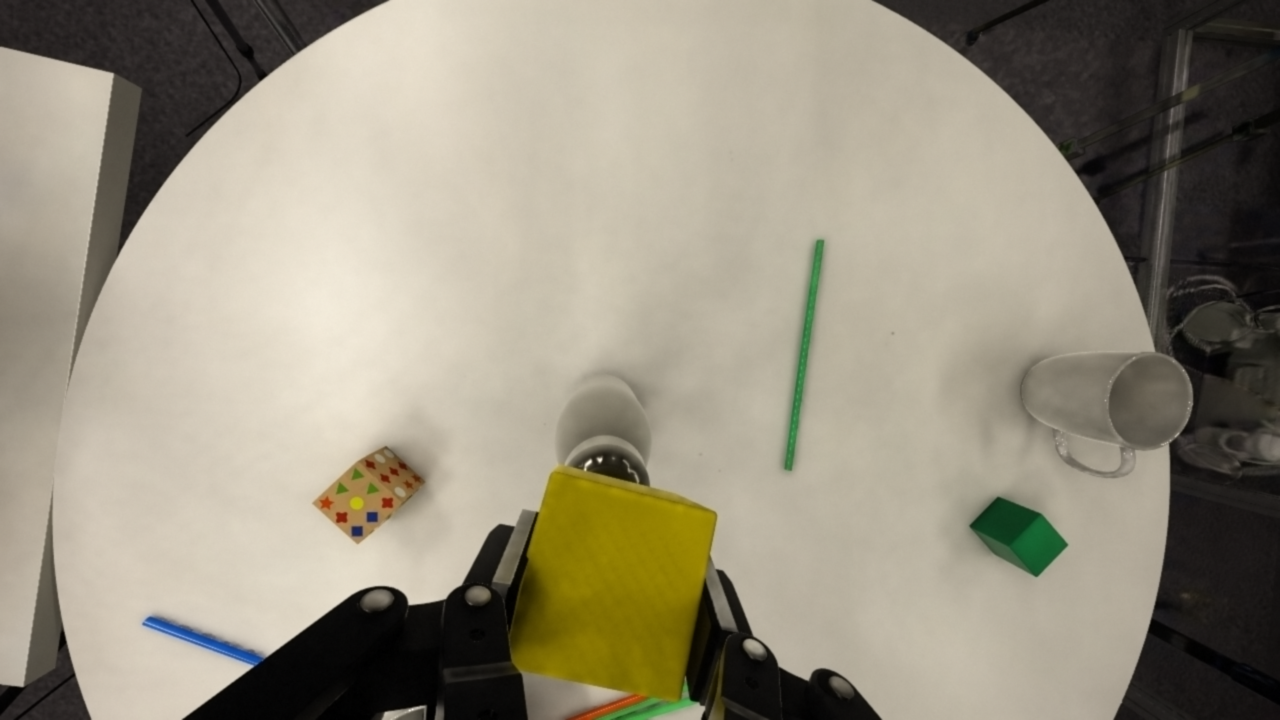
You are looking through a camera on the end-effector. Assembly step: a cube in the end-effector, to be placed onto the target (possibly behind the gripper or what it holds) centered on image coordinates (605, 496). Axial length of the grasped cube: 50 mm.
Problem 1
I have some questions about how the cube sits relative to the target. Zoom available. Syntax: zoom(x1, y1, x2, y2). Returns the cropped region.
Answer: zoom(460, 370, 810, 720)
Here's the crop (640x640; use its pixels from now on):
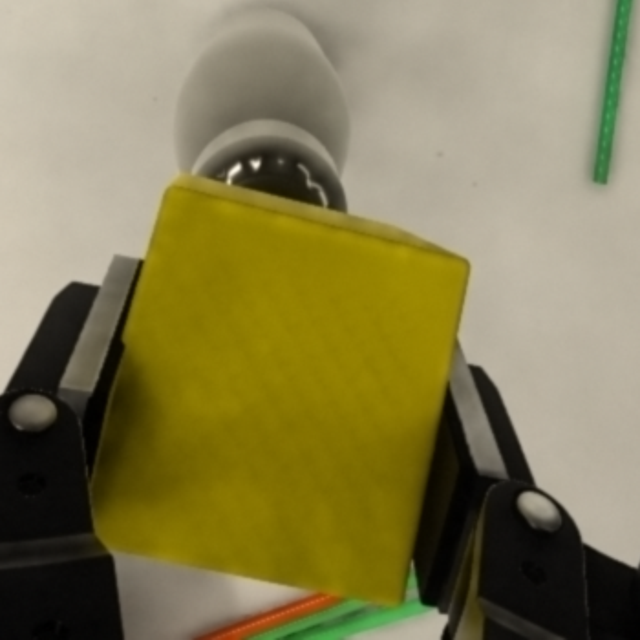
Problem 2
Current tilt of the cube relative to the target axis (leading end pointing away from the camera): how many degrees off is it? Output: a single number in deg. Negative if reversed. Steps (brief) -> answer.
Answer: If it were straight, the cube would be seen about 26° from end-on
It's seen about 12° from end-on
Its tail end leans 26 - 12 = 14° towards the camera, so its leading end points away from the camera
So: 14
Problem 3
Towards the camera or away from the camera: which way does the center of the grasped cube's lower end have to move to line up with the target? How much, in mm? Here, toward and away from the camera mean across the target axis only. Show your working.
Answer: Leading end at [260, 317], target at [265, 231]
Gap along the axis ≈ 30.1 mm
Pushed straight on, it lands at [259, 259]
Its miss has a component of 27.3 px away from the camera
Scale that way ≈ 3.98 px/mm
Offset = 27.3 / 3.98 = 6.9 mm
So: Towards, 6.9 mm
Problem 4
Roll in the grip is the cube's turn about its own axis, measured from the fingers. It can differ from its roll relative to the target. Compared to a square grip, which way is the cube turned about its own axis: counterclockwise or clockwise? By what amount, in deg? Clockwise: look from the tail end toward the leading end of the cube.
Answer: Clockwise, 2°
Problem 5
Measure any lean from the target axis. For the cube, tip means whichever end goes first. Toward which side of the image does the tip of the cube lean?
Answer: Left
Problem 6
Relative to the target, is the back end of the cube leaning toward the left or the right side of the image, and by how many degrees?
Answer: Toward the right side, 4 degrees
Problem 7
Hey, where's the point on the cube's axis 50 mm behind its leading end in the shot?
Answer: [282, 391]
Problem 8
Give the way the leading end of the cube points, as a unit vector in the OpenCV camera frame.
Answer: [-0.15, 0.20, 0.97]
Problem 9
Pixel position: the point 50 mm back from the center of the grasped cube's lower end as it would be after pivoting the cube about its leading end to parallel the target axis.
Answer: [261, 482]
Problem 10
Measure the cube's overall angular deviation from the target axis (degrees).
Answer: 15°
